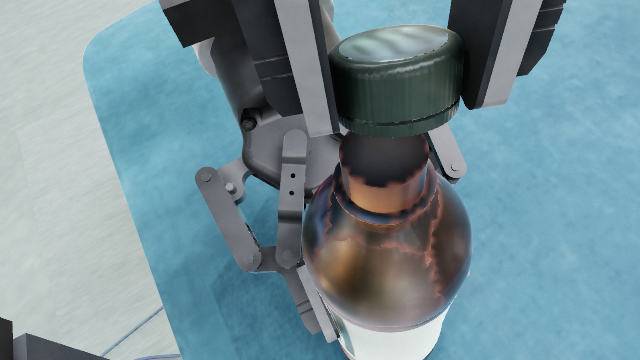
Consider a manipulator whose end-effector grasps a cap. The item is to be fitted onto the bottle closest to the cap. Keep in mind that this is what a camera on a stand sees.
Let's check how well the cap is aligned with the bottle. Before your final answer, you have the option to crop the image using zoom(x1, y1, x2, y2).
zoom(220, 10, 510, 300)
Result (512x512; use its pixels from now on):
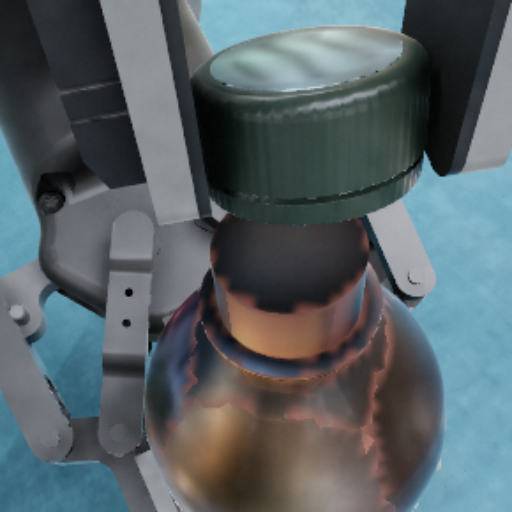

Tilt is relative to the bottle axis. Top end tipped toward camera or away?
away

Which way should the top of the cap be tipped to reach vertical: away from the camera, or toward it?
toward

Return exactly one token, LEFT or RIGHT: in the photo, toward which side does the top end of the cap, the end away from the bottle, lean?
LEFT

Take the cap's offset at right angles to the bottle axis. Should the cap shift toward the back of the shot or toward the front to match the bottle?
Toward the back

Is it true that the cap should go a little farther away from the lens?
Yes
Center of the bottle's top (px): (288,247)
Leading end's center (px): (310,172)
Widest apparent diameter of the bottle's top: 160 px
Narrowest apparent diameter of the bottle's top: 124 px
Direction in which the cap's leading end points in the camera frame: [0.16, 0.80, 0.57]
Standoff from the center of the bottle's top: 0.0191 m
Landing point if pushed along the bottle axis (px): (308,258)
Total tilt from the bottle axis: 20°
